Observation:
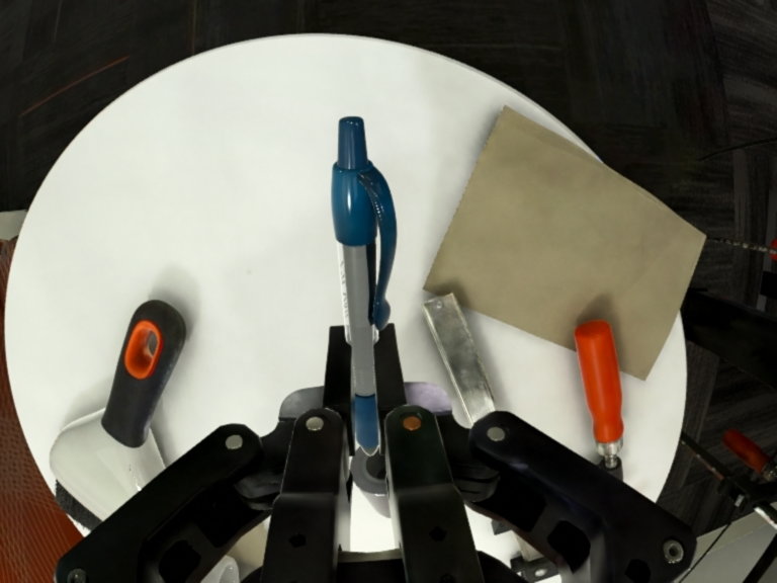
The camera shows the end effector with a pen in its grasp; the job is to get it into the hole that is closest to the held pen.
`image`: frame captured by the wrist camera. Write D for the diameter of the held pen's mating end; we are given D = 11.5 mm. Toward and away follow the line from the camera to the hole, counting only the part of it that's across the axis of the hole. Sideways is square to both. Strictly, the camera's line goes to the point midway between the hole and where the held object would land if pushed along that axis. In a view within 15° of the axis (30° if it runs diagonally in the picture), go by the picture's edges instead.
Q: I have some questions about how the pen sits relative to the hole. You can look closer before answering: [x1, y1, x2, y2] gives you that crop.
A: [310, 400, 420, 510]
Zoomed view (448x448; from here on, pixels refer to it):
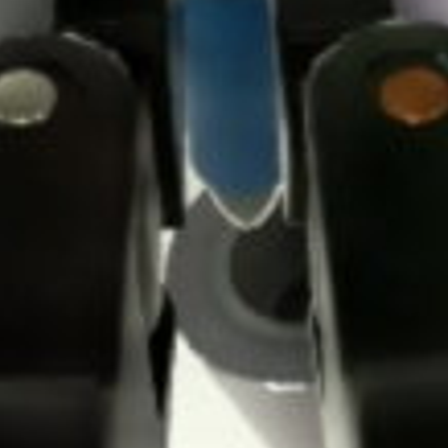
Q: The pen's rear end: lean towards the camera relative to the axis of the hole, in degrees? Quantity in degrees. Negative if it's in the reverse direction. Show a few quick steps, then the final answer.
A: Leading end at (247,212)
30 mm back along its center line: (238,81)
If it were straight, that would be at (166,66)
The difference has a component of 40.5 px nearer to the camera
At about 7.94 px/mm, that's 40.5 / 7.94 = 5.1 mm
Its rear end leans asin(5.1 / 30) = 10° that way, so its leading end points further from the camera
Final answer: 10
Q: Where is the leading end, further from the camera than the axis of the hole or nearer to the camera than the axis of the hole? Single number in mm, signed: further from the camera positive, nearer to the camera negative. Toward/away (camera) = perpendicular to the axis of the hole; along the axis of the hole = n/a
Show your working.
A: Leading end at (247,212), hole at (301,257)
Gap along the axis ≈ 8.1 mm
Pushed straight in, it lands at (266,245)
Its miss has a component of 26.8 px further from the camera
Scale that way ≈ 7.22 px/mm
Offset = 26.8 / 7.22 = 3.7 mm
Final answer: 3.7
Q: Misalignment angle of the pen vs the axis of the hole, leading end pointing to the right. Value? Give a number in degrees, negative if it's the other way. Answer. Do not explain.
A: -11
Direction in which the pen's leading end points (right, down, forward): [-0.01, 0.76, 0.66]
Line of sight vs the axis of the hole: 31 degrees
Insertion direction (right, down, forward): [0.23, 0.78, 0.58]
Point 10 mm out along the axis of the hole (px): (279,216)
